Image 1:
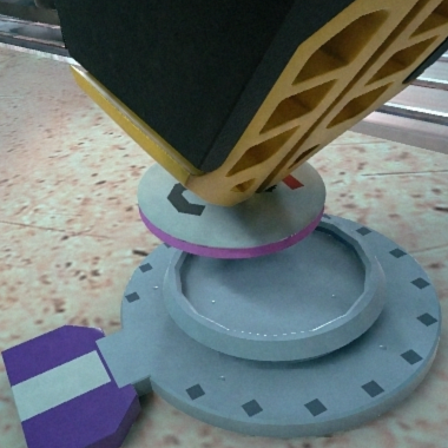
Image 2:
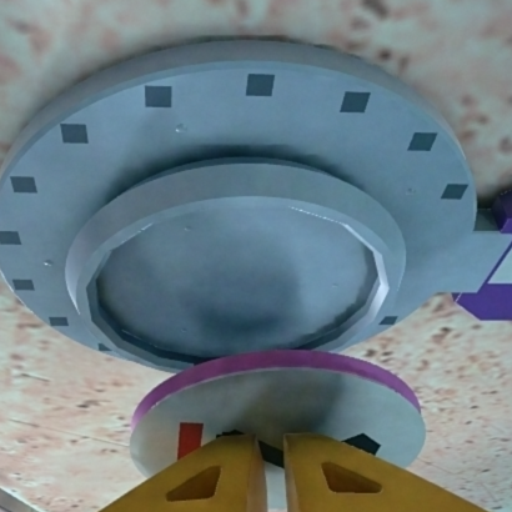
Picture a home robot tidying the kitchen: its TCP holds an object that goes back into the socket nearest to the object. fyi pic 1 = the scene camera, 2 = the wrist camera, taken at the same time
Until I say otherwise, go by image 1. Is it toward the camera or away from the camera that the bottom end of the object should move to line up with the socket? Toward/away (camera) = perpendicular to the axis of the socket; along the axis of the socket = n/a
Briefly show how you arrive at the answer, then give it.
Image 1: leading end at [229, 199], socket at [269, 265]
Image 2: leading end at [274, 429], socket at [238, 304]
Let g be the gap along the axis, d the offset away from image 1's camera, and s the offset to the right in image 1
s ≈ -7.8 mm
In image 1 it looks 14.8 mm out along the axis: 0.78 g + 0.63 d + 0.02 s = 14.8
In image 2 it looks 3.9 mm across the axis (right is positive): -0.61 d - 0.79 s = 3.9
Solving: g = 16.2 mm, d = 3.7 mm
=> toward

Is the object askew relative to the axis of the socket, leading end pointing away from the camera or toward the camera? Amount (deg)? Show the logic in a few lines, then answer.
If it were straight, the object would be seen about 58° from end-on
It's seen about 54° from end-on
Its tail end leans 58 - 54 = 4° toward the camera, so its leading end points away from the camera
=> away, 4 degrees

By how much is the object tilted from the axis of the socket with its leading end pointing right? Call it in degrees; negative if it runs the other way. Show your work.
Leading end at [229, 199]
10 mm back along its center line: [229, 159]
If it were straight, that would be at [225, 158]
The difference has a component of 3.9 px right
At about 4.84 px/mm, that's 3.9 / 4.84 = 0.8 mm
Its tail end leans asin(0.8 / 10) = 5° that way, so its leading end points left
=> -5

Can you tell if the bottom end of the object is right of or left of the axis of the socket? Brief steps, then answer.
Leading end at [229, 199], socket at [269, 265]
Gap along the axis ≈ 16.3 mm
Pushed straight in, it lands at [234, 257]
Its miss has a component of 34.0 px left
Scale that way ≈ 4.38 px/mm
Offset = 34.0 / 4.38 = 7.8 mm
=> left
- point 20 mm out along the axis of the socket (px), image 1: [265, 190]
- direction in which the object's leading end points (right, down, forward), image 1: [0.08, 0.79, 0.61]
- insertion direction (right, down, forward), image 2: [-0.05, -0.79, 0.61]
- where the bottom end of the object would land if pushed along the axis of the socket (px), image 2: [264, 329]

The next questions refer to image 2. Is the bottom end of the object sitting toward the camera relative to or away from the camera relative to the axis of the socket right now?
away

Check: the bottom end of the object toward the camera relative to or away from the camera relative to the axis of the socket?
away

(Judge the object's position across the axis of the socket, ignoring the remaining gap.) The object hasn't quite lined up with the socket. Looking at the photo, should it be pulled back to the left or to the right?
It should be pulled back to the left.

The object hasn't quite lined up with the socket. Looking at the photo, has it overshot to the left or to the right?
It has overshot to the right.
